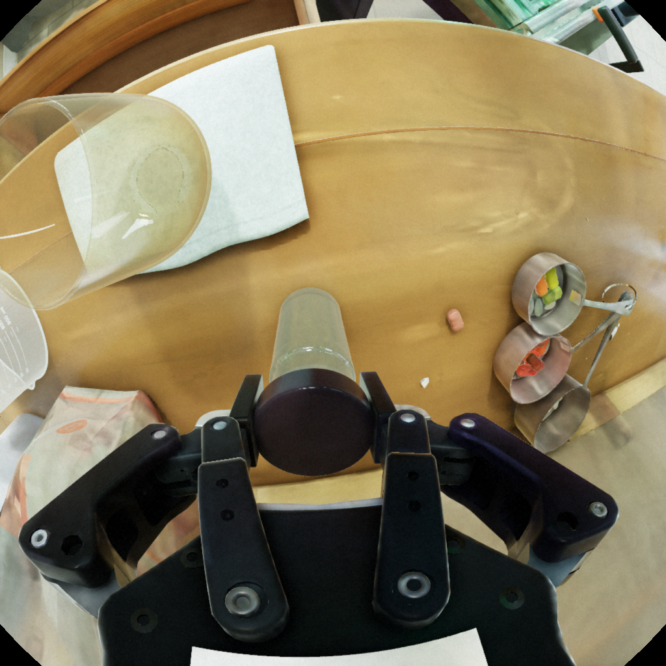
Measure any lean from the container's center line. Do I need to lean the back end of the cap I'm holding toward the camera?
No.

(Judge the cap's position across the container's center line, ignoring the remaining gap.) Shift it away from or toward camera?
Away

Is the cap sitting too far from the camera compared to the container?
No

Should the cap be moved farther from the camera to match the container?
Yes
